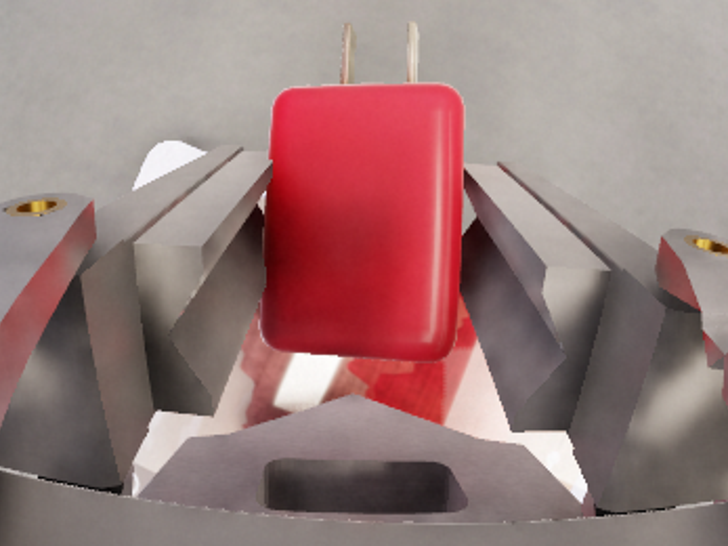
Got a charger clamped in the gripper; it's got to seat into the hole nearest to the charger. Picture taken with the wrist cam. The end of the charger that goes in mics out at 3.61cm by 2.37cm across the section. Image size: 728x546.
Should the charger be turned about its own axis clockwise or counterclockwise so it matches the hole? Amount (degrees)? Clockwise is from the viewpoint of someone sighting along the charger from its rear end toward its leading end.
Counterclockwise, 13°
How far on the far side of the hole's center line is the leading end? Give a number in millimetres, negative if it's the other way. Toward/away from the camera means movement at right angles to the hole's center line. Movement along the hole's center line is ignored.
4
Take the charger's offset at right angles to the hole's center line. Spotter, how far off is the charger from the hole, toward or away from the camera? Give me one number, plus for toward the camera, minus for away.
-4 mm
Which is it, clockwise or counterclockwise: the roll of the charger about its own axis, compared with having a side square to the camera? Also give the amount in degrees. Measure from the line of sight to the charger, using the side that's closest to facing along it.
Clockwise, 11°
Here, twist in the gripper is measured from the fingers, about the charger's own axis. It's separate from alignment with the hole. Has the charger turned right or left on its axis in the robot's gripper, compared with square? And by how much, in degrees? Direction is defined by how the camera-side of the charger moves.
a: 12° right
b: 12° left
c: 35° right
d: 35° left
b
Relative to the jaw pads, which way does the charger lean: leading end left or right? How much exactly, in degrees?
Right, 1°
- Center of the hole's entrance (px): x=360, y=484
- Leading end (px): x=360, y=351
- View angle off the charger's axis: 80°
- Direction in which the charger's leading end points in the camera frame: [-0.04, 1.00, 0.02]
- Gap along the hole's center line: 25 mm
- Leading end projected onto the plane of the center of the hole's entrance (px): x=356, y=476
